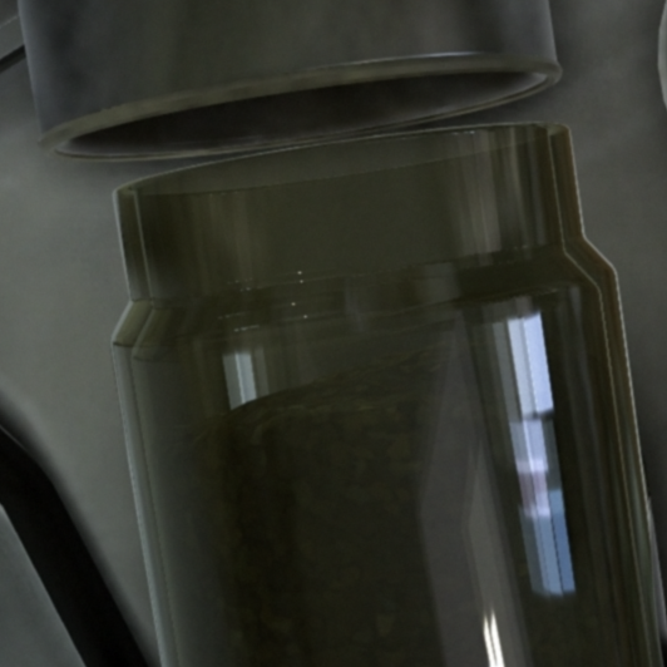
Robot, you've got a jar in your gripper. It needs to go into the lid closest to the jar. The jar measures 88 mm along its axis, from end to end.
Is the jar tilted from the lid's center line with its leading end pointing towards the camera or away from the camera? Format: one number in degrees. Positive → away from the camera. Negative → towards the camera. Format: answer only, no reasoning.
+1

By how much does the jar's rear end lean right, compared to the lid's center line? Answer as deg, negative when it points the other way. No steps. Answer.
0

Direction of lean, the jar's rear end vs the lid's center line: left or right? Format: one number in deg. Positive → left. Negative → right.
0

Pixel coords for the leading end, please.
[340, 160]

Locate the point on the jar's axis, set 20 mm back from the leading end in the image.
[373, 381]

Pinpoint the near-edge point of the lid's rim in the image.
[291, 88]

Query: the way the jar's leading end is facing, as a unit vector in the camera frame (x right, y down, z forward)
[-0.15, -0.99, -0.06]

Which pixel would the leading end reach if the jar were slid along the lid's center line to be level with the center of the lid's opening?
[333, 114]

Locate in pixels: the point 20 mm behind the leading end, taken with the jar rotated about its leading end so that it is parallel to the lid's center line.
[374, 380]
